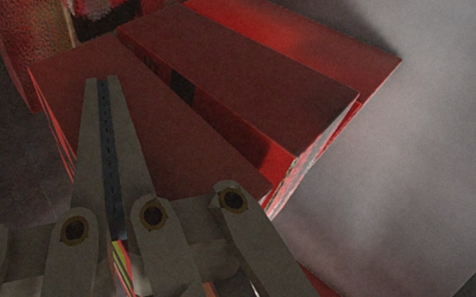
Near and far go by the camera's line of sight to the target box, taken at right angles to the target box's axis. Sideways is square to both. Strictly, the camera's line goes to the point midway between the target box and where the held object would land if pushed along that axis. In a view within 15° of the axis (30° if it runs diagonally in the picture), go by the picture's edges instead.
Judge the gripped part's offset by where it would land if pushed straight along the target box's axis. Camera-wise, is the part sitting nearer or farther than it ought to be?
farther
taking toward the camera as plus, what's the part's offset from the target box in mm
-5.9 mm
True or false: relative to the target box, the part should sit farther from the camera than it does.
False
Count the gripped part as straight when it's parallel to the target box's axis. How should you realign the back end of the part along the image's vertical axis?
Tilt it down
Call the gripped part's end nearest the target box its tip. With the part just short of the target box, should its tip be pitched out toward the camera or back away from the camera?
Back away from the camera
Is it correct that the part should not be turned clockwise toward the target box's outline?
Yes
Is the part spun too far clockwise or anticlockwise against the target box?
clockwise
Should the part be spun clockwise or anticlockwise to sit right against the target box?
anticlockwise
